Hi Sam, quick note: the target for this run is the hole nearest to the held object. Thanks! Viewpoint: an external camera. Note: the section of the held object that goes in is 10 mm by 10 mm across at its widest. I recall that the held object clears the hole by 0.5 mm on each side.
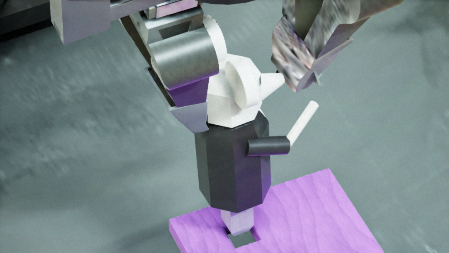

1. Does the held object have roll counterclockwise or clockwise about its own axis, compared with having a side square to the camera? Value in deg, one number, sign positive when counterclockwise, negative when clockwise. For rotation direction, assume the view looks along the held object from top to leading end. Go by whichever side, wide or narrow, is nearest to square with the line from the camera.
23
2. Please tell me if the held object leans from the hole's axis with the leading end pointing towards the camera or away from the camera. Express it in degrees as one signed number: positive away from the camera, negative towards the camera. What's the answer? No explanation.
-2
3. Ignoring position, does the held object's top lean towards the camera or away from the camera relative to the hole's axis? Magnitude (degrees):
away, 2°
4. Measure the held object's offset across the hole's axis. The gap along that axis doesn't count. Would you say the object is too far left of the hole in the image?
Yes
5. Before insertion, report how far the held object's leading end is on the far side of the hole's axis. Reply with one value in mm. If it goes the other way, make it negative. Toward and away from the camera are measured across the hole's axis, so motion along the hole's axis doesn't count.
1
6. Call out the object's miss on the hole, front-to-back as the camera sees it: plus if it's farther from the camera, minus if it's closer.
+1 mm
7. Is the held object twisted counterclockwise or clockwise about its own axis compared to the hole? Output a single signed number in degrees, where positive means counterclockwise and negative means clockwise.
2
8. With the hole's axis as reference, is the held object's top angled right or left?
left
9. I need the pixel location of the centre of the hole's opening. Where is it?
[242, 233]
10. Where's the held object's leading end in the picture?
[237, 227]
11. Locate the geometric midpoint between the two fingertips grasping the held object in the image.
[239, 104]
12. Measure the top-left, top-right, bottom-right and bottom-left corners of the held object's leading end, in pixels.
[224, 224], [242, 217], [251, 231], [233, 238]
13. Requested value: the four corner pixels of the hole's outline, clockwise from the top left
[223, 226], [249, 218], [261, 239], [234, 247]
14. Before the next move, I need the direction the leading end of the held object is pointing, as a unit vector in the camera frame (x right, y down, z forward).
[0.05, 0.71, 0.70]
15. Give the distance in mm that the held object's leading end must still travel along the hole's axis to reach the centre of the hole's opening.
2 mm
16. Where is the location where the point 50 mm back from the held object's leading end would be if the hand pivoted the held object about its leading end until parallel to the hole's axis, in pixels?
[243, 143]
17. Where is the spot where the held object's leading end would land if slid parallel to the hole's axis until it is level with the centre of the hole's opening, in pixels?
[237, 230]
